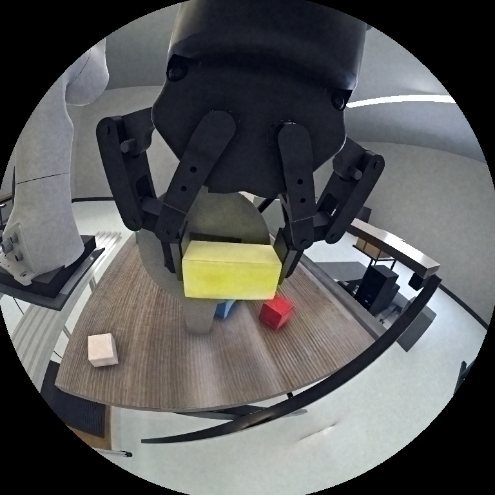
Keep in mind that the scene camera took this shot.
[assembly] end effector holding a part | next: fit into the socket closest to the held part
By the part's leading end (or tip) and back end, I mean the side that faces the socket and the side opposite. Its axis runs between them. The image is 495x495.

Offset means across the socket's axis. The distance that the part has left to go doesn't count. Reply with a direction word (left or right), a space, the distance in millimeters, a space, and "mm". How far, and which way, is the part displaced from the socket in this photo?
right 22.3 mm

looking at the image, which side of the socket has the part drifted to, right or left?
right

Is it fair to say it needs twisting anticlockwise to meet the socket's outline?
No

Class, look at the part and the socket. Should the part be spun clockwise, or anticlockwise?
clockwise
